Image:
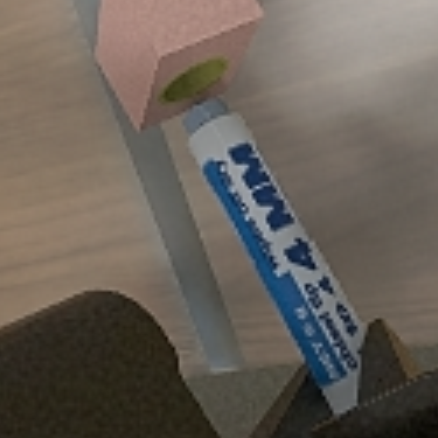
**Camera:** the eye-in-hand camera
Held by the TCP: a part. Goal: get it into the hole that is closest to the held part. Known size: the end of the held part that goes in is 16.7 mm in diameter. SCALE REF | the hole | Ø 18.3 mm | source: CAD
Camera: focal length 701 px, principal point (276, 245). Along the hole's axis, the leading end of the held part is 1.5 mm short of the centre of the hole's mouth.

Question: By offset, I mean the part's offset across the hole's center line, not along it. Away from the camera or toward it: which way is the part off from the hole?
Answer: away

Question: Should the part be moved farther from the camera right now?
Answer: No

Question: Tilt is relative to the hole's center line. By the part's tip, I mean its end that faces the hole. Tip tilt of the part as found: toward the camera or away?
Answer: As found, the tip is tilted 5° away from the camera.

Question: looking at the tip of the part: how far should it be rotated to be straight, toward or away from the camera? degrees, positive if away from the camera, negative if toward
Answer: -5°
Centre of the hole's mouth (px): (193, 81)
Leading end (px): (197, 101)
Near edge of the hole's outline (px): (187, 71)
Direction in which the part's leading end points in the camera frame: [-0.49, -0.86, 0.15]
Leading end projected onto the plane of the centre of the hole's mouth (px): (195, 96)
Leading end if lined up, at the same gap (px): (196, 86)
